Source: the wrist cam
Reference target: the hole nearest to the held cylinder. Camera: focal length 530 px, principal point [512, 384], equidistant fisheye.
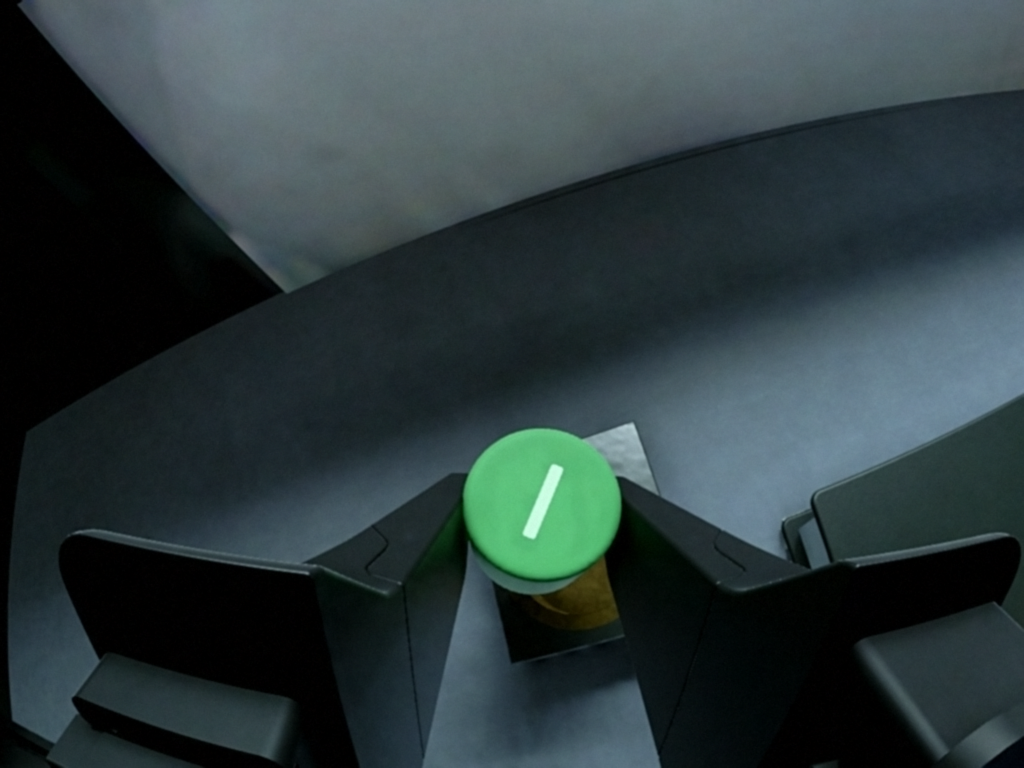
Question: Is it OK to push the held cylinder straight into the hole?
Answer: No. Tilt the held cylinder's back end 16 deg left, pivoting on its leading end. Move the held cylinder 7 mm right and 2 mm toward the bottom of the picture. Then slide it straight in.

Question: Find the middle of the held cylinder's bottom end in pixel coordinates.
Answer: [533, 532]

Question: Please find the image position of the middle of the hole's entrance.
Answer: [576, 551]

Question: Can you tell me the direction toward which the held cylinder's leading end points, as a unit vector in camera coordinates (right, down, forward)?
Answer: [-0.03, 0.46, 0.89]

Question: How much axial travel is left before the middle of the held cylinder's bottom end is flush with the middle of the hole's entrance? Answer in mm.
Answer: Hard to tell from nearly end-on: probably 17 to 31 mm. A look from the side would settle it.

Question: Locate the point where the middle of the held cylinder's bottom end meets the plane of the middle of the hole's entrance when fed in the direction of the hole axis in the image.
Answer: [549, 545]

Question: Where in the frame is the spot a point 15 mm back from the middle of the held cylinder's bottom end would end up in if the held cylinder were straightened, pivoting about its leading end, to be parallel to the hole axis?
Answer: [516, 519]
